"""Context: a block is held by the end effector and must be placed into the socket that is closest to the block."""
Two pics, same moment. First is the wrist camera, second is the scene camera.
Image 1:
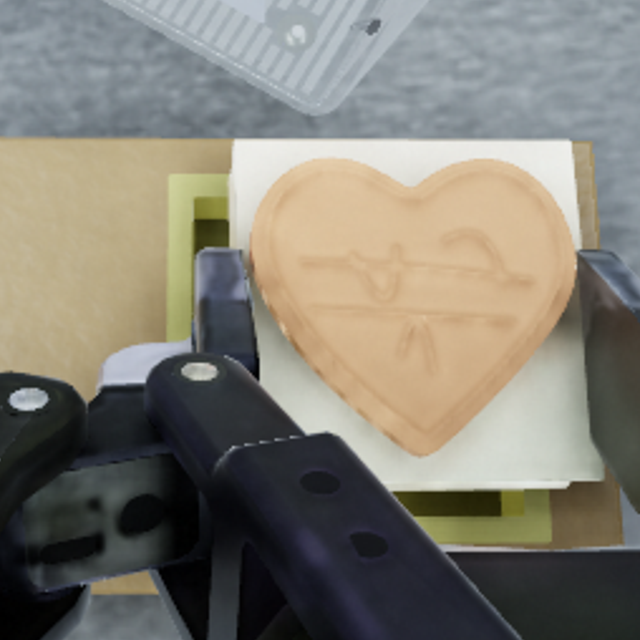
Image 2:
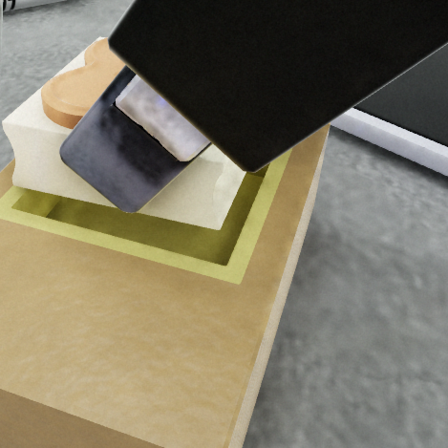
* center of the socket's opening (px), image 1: [354, 352]
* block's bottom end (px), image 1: [390, 329]
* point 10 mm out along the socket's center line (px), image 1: [363, 342]
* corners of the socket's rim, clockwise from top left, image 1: [192, 197], [505, 198], [525, 516], [191, 517]
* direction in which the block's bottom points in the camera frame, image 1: [-0.04, 0.26, 0.97]
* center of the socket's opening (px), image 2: [156, 171]
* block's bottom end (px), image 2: [151, 150]
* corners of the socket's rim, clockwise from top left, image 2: [106, 103], [279, 140], [226, 266], [10, 208]
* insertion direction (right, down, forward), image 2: [-0.02, 0.81, 0.59]
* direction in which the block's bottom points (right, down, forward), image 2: [0.00, 0.83, 0.56]
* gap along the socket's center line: 2 mm
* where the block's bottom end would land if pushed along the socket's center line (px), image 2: [151, 156]
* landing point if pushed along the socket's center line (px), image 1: [388, 331]
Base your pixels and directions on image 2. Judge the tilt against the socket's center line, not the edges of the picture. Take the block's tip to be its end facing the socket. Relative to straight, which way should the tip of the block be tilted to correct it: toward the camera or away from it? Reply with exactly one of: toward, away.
away
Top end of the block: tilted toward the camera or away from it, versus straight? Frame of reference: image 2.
Away
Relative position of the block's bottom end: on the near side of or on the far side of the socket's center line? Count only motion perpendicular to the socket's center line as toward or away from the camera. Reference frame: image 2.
far side
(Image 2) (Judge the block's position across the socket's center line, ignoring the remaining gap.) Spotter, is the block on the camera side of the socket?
No
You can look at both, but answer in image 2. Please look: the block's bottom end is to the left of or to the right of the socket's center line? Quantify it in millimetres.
1 mm left
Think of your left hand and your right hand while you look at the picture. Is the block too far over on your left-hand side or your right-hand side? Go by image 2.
It's too far over on the left-hand side.
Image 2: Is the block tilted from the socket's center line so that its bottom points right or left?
right
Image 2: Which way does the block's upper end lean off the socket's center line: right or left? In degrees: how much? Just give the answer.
1.6° left
